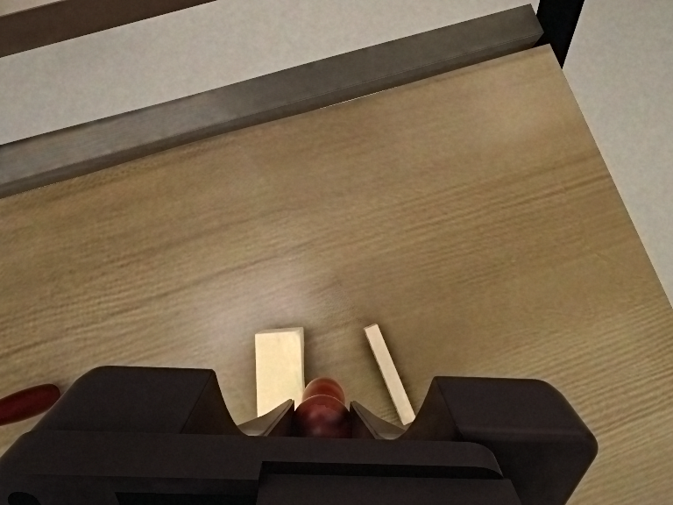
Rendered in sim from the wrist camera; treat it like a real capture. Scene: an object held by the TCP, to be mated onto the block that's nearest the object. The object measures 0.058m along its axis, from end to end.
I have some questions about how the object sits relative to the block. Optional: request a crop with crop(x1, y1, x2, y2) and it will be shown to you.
crop(200, 285, 420, 505)
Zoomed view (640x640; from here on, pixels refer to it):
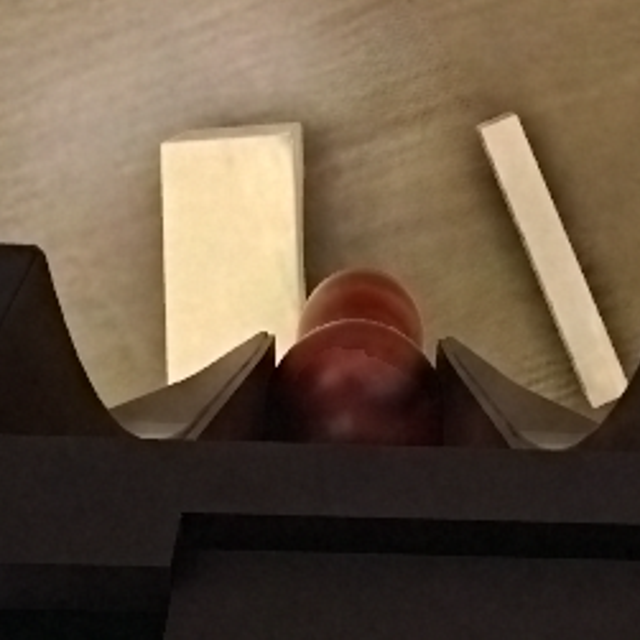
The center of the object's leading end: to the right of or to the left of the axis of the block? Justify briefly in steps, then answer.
Leading end at (361, 329), block at (231, 284)
Gap along the axis ≈ 15.6 mm
Pushed straight on, it lands at (361, 307)
Its miss has a component of 130.5 px to the right
Scale that way ≈ 4.69 px/mm
Offset = 130.5 / 4.69 = 27.8 mm
=> right
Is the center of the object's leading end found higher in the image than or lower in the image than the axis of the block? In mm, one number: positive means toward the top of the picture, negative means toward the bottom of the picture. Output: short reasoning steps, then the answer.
Leading end at (361, 329), block at (231, 284)
Gap along the axis ≈ 15.6 mm
Pushed straight on, it lands at (361, 307)
Its miss has a component of 24.1 px toward the bottom of the picture
Scale that way ≈ 4.9 px/mm
Offset = 24.1 / 4.9 = 4.9 mm
=> -4.9
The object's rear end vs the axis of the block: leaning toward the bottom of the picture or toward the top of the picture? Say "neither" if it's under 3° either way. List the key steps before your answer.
Leading end at (361, 329)
50 mm back along its center line: (353, 427)
If it were straight, that would be at (358, 433)
The difference has a component of 6.1 px toward the top of the picture
At about 7.34 px/mm, that's 6.1 / 7.34 = 0.8 mm
Its rear end leans asin(0.8 / 50) = 1° that way, so its leading end points toward the bottom of the picture
=> neither
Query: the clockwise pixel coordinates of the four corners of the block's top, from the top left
(159, 141), (292, 132), (307, 433), (167, 444)
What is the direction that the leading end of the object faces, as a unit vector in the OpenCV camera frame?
[-0.02, 0.16, 0.99]
